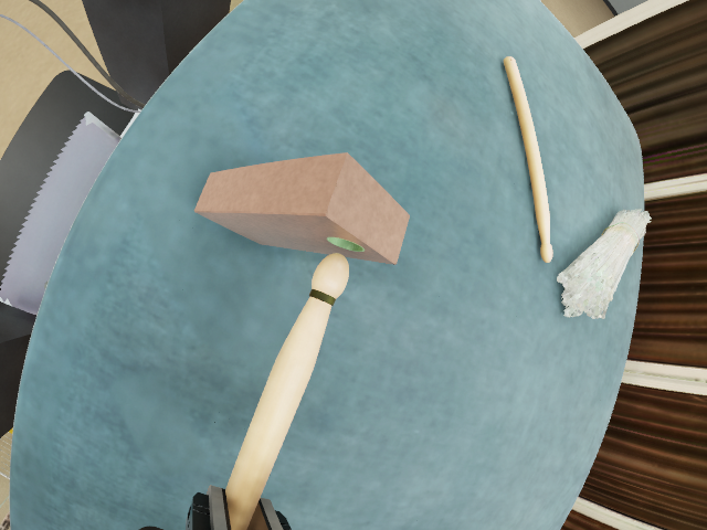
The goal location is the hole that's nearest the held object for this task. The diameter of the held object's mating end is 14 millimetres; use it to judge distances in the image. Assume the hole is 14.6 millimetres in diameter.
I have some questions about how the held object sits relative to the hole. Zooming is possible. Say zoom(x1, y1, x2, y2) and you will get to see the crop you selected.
zoom(260, 200, 420, 360)
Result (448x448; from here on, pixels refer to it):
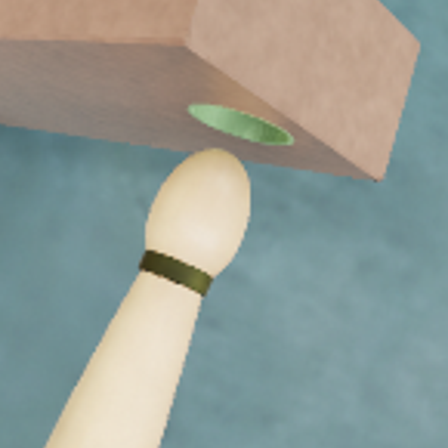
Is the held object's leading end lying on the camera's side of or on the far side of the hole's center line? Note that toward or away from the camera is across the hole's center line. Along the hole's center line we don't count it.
far side
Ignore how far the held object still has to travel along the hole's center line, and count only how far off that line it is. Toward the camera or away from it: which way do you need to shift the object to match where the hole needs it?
Toward
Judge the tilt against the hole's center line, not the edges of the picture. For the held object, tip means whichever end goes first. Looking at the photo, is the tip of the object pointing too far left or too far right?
It's pointing too far right.
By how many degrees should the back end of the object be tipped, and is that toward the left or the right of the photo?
5°, toward the right.
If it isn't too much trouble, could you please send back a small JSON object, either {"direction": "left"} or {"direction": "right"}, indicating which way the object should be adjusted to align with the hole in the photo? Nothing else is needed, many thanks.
{"direction": "right"}
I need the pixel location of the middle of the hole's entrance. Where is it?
[240, 125]
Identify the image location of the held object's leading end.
[226, 153]
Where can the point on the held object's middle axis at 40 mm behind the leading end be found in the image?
[120, 405]
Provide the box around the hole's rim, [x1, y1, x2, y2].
[192, 105, 289, 143]
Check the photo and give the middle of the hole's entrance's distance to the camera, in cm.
13.3 cm
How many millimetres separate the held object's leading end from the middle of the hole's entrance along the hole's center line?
3.5 mm
